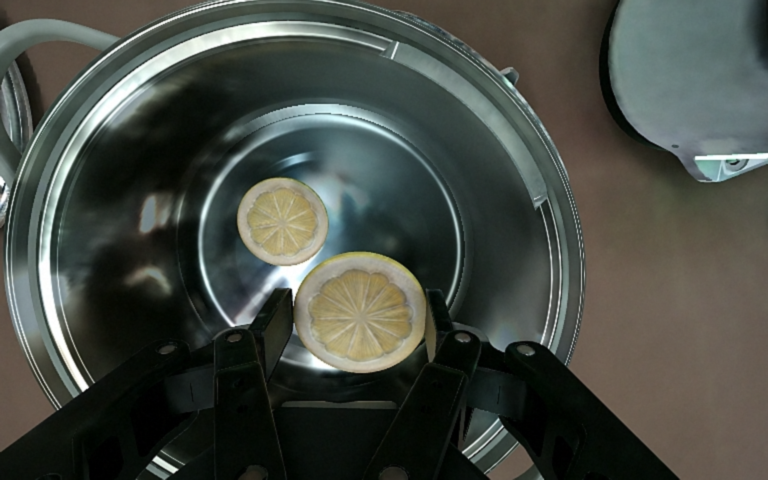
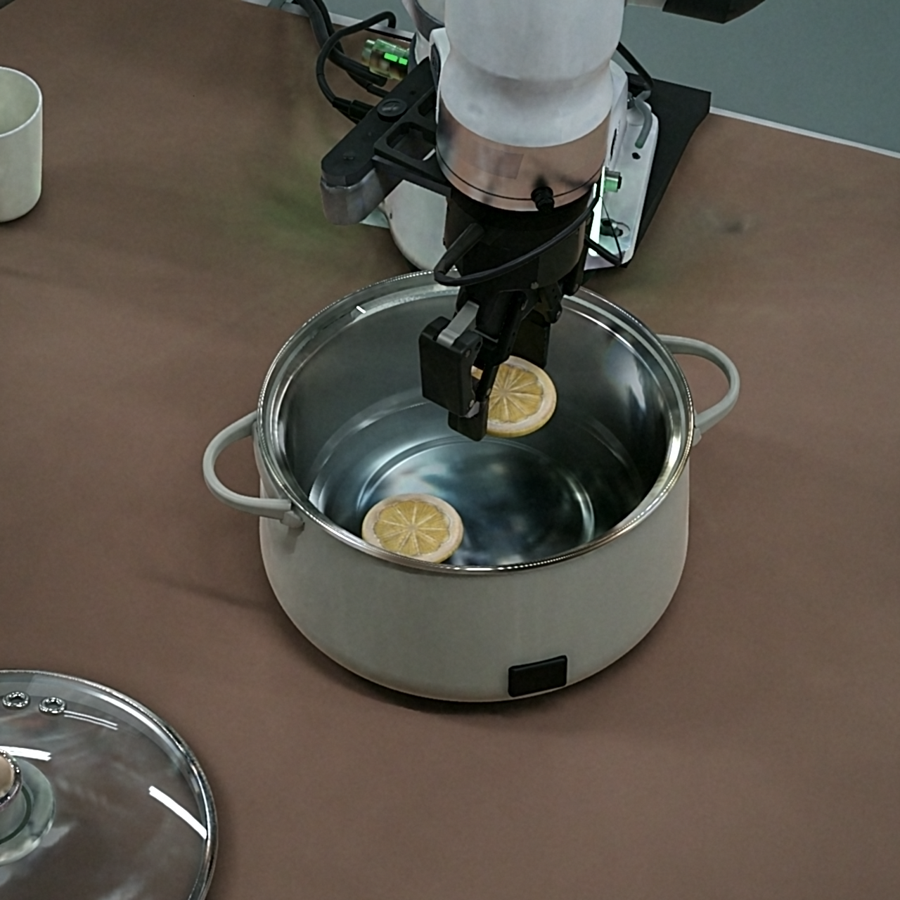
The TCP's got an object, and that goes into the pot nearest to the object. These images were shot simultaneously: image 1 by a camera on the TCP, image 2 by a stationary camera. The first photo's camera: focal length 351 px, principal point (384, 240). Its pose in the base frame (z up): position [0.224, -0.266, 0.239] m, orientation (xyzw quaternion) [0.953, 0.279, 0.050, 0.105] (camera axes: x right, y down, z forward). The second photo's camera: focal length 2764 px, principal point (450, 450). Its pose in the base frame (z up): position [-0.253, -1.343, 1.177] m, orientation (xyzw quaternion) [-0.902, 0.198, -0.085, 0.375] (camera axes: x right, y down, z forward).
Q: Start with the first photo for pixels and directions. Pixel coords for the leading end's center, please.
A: (361, 312)

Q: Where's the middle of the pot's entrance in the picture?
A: (310, 303)

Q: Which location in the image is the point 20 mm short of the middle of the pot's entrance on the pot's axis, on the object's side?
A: (301, 323)

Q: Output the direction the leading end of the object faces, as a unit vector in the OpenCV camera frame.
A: [-0.01, -0.31, 0.95]

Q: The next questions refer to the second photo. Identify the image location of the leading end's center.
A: (502, 398)

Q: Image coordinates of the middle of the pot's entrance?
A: (475, 424)

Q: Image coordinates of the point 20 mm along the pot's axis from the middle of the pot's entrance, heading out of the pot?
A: (475, 398)

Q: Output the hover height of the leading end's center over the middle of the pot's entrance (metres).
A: 0.003

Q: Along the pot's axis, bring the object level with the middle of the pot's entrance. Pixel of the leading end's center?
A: (502, 402)

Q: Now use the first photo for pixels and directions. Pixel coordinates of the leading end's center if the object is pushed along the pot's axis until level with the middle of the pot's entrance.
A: (361, 309)

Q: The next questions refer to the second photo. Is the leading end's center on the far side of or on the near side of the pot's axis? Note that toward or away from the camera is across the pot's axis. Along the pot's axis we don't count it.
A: Far side

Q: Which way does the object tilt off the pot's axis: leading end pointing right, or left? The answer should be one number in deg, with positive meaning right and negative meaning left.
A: -3

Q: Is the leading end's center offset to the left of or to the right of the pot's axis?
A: Right

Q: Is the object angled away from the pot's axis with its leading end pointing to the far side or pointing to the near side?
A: Far side
